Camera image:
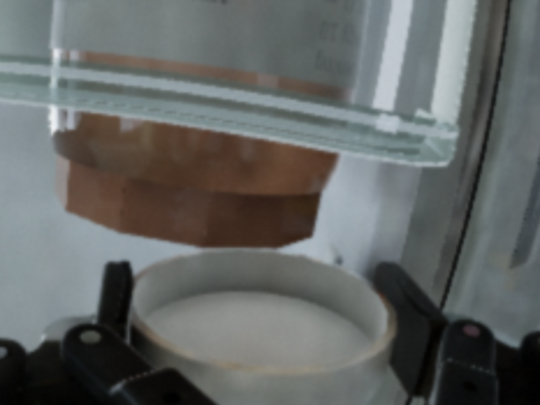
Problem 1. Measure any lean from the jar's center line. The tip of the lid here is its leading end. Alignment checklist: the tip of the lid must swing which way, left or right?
right
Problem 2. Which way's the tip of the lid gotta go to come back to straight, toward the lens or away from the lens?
Away
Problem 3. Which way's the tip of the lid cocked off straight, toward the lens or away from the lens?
Toward
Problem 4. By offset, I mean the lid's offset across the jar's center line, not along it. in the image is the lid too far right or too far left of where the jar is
too far right
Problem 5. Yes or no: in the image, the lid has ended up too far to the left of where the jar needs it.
No
